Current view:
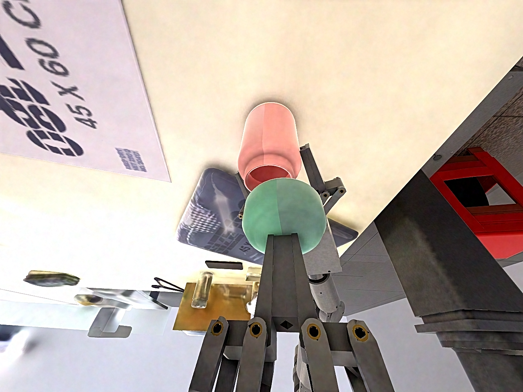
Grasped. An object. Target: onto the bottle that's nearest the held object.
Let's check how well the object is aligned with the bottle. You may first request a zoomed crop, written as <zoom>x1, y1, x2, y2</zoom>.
<zoom>200, 150, 330, 280</zoom>
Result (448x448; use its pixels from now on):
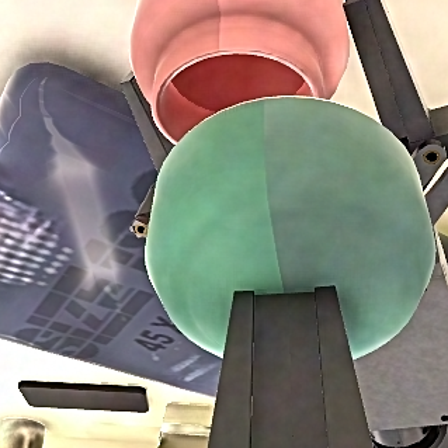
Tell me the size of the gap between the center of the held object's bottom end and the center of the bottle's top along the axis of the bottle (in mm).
38 mm
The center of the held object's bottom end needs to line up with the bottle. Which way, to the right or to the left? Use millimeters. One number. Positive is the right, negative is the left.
-14
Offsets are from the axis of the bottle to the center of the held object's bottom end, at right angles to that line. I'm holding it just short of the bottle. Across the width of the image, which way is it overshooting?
To the right.
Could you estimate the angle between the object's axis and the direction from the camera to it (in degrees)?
39.1°
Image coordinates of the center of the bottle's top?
(236, 110)
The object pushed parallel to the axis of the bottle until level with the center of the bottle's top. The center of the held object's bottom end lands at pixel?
(280, 107)
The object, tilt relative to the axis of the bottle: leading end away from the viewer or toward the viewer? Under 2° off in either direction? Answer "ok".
Away
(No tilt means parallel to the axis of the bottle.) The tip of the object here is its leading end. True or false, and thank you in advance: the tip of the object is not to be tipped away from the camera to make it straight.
True
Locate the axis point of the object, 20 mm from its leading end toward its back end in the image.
(286, 250)
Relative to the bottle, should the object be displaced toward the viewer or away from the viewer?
Away from the viewer
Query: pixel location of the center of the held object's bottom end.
(284, 201)
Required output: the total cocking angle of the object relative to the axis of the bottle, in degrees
14.8°
